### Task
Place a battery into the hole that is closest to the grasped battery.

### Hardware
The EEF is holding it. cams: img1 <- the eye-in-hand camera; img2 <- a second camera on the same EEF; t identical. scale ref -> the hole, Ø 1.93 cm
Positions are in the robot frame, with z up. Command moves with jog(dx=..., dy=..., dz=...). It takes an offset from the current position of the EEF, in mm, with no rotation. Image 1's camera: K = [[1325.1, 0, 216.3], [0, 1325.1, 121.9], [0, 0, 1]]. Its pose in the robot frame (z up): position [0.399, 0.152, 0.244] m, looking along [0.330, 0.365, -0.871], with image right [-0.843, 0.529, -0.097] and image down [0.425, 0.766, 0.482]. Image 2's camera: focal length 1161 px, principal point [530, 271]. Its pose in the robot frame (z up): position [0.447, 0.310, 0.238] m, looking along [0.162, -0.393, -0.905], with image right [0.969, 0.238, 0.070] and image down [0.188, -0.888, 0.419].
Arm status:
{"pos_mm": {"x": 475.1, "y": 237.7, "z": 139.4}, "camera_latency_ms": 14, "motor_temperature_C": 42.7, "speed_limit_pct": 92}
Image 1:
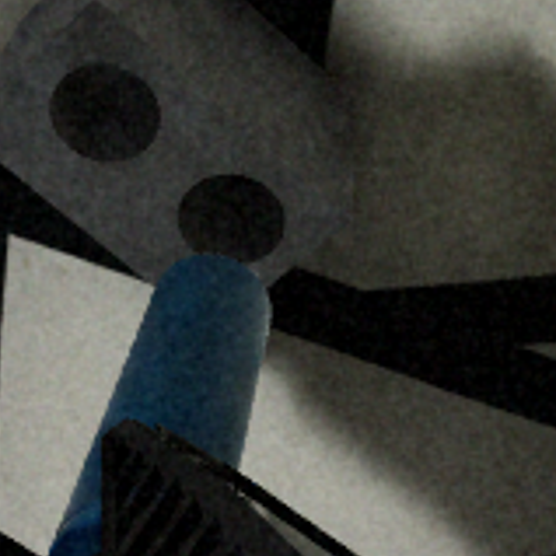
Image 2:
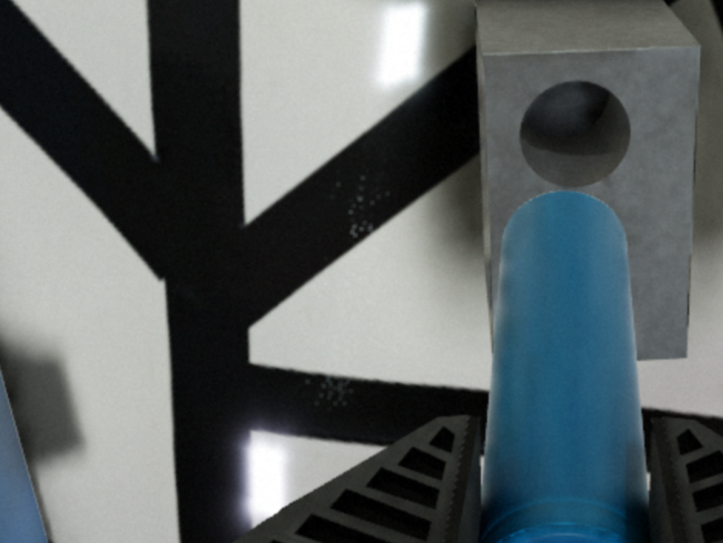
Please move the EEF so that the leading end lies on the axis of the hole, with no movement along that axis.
jog(dx=3.9, dy=6.1, dz=0.0)
